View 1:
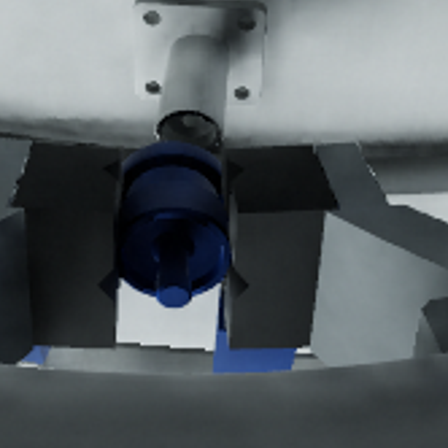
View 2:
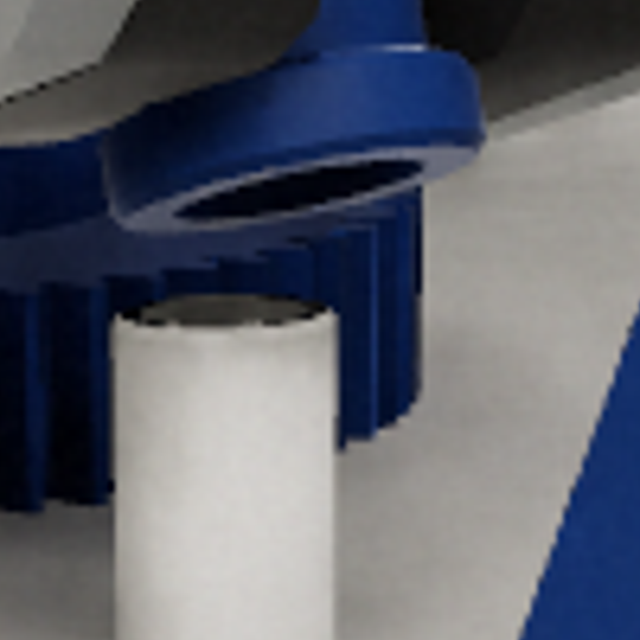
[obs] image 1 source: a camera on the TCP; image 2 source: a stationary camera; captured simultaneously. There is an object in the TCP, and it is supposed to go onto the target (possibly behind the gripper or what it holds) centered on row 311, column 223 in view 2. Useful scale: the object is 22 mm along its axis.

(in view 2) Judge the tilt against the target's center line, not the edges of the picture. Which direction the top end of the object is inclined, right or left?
It is inclined to the left.
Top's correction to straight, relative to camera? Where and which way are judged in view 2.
17° toward the camera.
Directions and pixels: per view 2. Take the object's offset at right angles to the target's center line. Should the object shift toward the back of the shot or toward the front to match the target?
Toward the back
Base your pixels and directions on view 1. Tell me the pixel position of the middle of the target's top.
(188, 132)
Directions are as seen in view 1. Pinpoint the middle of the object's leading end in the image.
(171, 187)
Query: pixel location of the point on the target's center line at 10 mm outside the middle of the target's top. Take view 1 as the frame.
(180, 193)
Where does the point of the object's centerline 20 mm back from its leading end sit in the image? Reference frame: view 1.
(173, 287)
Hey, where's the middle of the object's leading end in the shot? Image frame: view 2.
(299, 190)
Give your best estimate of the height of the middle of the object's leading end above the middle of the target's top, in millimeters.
4.9 mm
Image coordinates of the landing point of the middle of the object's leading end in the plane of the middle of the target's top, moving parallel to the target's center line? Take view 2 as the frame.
(299, 330)
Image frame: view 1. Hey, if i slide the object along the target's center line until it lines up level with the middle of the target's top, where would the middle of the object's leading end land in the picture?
(175, 159)
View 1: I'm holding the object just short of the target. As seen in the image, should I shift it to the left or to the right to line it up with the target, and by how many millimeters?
To the right, 1.1 mm
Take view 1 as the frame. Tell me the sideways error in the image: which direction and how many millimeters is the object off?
Left, 1.1 mm
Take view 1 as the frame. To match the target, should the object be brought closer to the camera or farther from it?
Closer
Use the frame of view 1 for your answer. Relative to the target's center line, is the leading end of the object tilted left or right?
left
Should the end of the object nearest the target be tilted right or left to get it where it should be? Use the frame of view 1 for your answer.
right
